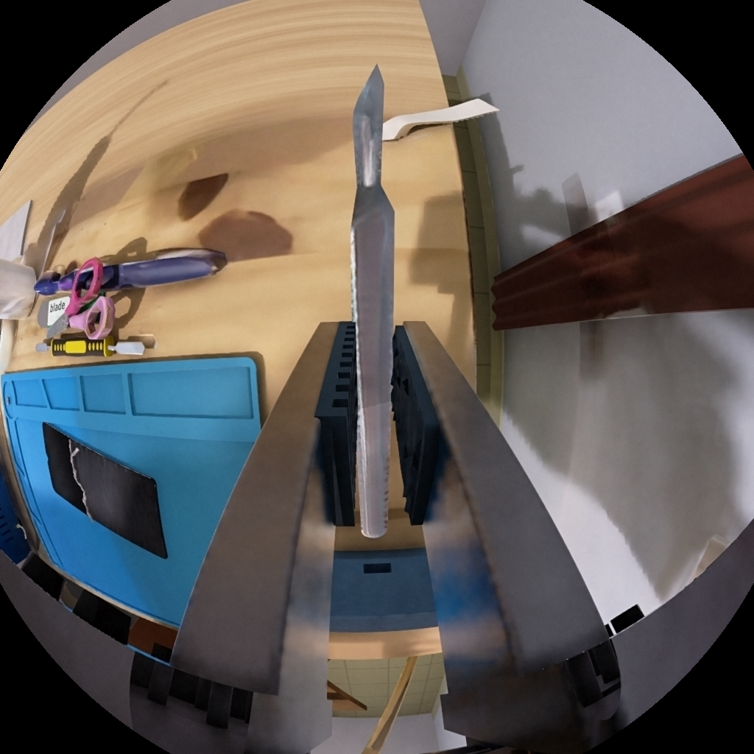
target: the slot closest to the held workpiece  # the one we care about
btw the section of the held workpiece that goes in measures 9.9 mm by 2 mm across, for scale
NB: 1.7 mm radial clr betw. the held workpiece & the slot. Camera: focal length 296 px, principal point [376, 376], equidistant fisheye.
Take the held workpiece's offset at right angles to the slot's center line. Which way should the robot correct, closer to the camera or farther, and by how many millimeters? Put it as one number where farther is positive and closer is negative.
+1.7 mm

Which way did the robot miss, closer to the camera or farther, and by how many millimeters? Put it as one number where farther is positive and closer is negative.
-1.7 mm

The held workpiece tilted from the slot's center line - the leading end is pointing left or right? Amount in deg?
left, 0.2 degrees

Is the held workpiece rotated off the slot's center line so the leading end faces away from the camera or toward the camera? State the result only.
toward

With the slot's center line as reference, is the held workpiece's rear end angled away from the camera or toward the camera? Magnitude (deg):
away, 2.6 degrees

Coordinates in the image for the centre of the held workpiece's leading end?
[373, 536]

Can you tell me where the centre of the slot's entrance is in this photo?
[377, 568]

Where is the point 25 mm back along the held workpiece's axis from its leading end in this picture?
[372, 493]

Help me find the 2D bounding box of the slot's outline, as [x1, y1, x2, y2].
[363, 562, 391, 573]

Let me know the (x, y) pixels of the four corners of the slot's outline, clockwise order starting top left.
[363, 563], [390, 562], [391, 572], [363, 573]

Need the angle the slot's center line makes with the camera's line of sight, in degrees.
27.2 degrees

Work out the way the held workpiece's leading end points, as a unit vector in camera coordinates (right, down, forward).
[0.00, 0.92, 0.39]

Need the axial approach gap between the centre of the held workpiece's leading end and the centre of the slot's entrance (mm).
32.0 mm

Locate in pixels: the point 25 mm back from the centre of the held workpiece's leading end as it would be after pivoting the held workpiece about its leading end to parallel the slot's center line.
[372, 496]

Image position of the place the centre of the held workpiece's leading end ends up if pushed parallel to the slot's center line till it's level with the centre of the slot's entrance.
[374, 571]
